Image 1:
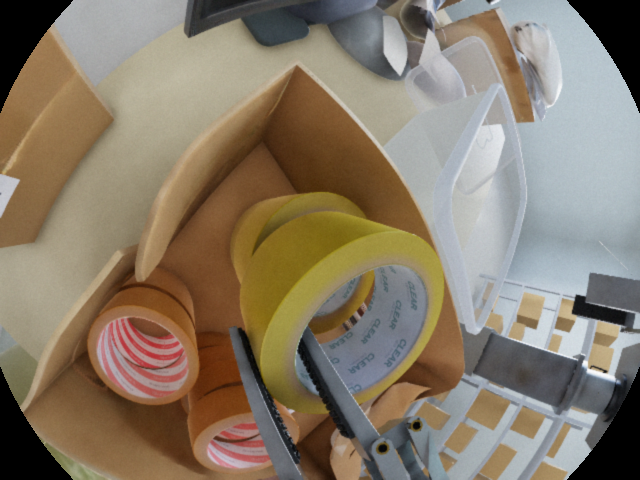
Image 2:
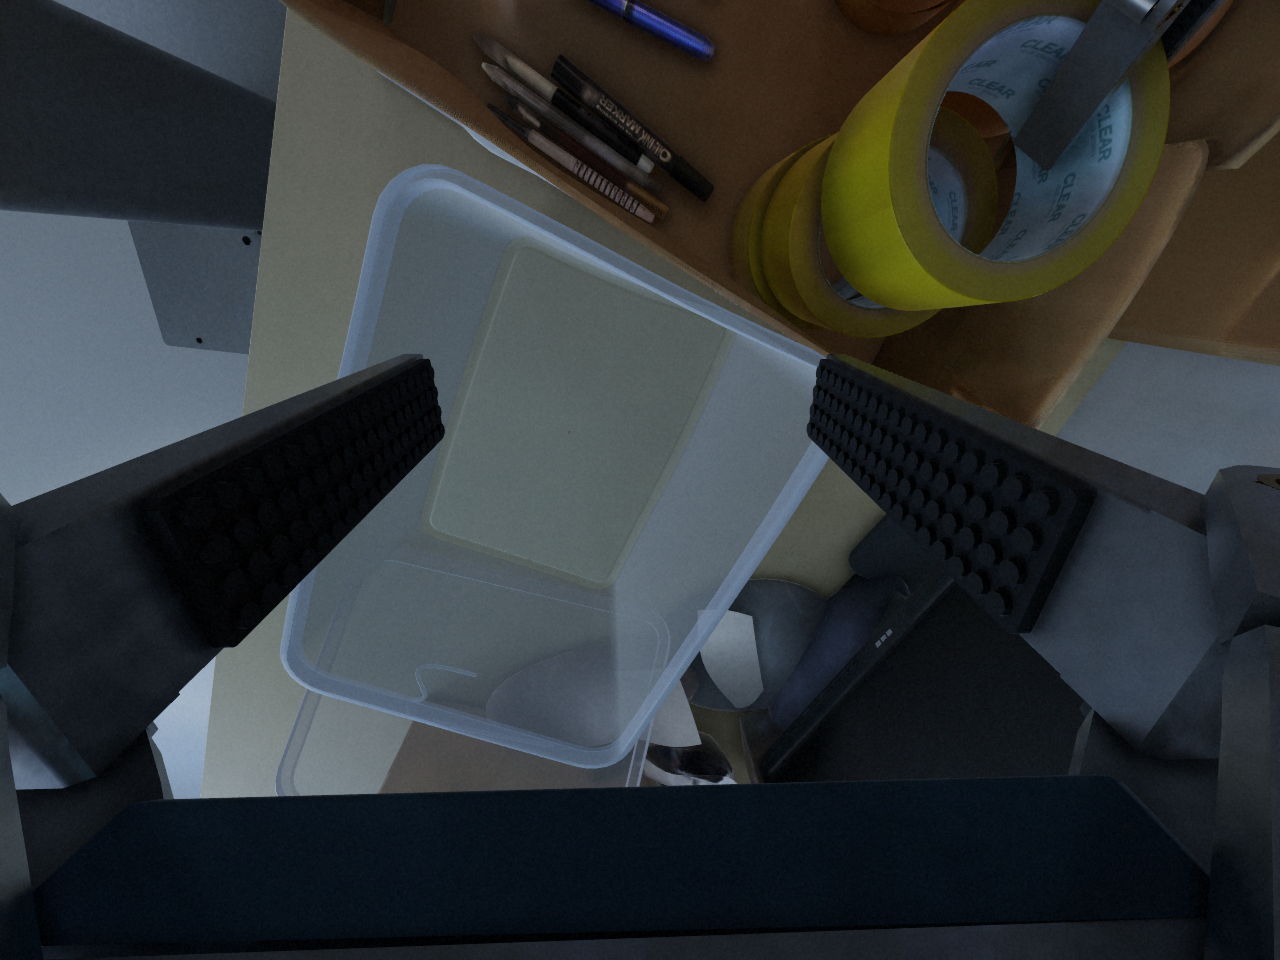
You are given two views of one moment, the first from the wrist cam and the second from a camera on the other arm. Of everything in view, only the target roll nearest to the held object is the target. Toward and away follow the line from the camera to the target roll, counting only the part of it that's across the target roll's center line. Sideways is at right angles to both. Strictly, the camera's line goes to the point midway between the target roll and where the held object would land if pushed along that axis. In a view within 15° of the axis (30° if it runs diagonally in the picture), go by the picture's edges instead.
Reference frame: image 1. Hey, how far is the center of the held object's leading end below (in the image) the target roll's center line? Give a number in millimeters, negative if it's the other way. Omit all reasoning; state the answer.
+18

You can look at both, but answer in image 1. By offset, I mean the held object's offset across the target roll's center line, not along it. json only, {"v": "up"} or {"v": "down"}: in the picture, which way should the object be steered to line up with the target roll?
{"v": "up"}

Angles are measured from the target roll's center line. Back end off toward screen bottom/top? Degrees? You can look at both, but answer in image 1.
Toward screen bottom, 9.1°

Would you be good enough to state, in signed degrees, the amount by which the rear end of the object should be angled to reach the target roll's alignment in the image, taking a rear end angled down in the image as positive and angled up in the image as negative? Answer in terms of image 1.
-9.1°

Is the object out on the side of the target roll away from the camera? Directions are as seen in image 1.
No

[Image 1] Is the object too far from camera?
No

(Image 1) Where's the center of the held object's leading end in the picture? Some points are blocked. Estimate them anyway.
(322, 293)

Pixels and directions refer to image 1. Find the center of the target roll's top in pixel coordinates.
(323, 267)

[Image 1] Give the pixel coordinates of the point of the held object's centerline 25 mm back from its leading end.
(339, 309)

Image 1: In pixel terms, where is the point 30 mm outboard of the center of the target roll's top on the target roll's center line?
(346, 277)

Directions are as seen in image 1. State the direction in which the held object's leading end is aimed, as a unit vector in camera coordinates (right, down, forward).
[-0.42, -0.24, 0.87]

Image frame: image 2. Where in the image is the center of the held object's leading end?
(929, 192)

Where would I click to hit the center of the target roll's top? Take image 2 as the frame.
(891, 231)

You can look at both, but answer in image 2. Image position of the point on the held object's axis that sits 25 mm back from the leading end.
(964, 176)

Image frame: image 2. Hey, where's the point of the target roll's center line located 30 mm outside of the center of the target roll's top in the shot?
(921, 227)

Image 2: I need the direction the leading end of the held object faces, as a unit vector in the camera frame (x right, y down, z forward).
[-0.08, -0.28, 0.96]

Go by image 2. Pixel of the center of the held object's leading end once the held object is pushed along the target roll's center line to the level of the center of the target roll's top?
(909, 197)

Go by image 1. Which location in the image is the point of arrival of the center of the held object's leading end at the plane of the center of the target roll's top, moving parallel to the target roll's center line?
(309, 285)
